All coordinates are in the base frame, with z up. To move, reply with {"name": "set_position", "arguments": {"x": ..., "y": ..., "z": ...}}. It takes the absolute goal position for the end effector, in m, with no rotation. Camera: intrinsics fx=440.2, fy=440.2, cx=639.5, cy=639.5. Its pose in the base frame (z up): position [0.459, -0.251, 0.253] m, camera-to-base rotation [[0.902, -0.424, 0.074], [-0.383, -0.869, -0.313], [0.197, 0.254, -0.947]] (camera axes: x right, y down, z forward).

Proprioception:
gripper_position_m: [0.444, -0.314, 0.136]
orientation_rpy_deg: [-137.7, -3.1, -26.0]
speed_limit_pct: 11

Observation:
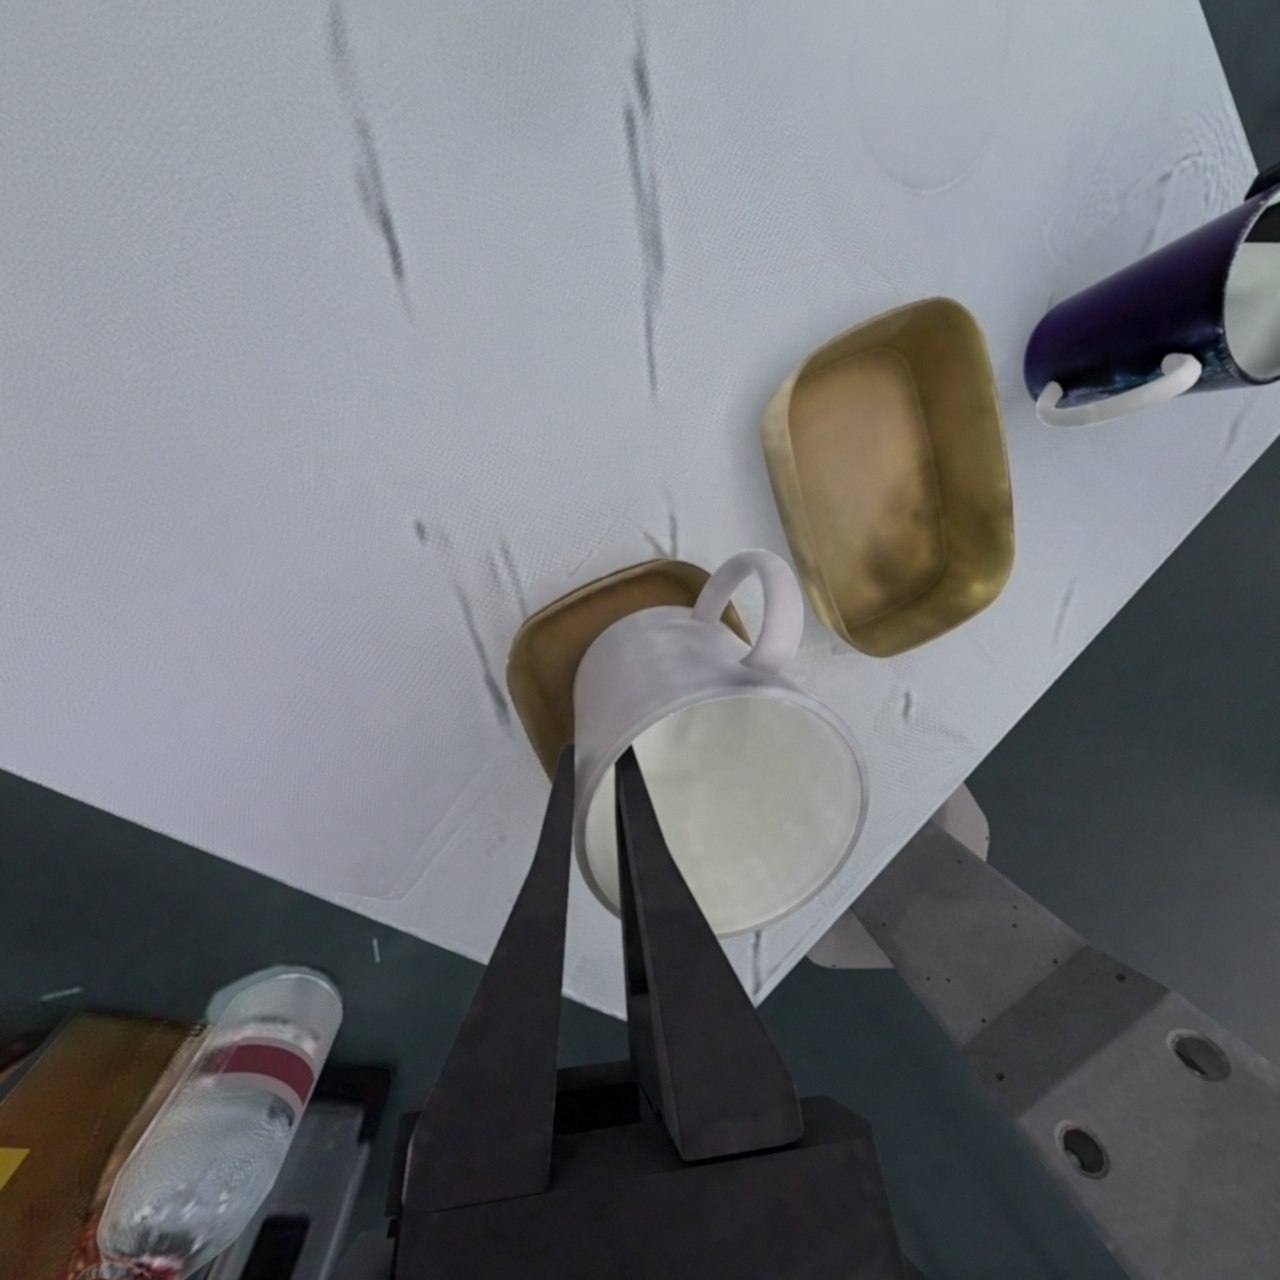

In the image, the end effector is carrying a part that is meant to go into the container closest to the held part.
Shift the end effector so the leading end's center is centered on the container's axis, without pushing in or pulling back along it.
{"name": "set_position", "arguments": {"x": 0.436, "y": -0.341, "z": 0.136}}
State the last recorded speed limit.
11%
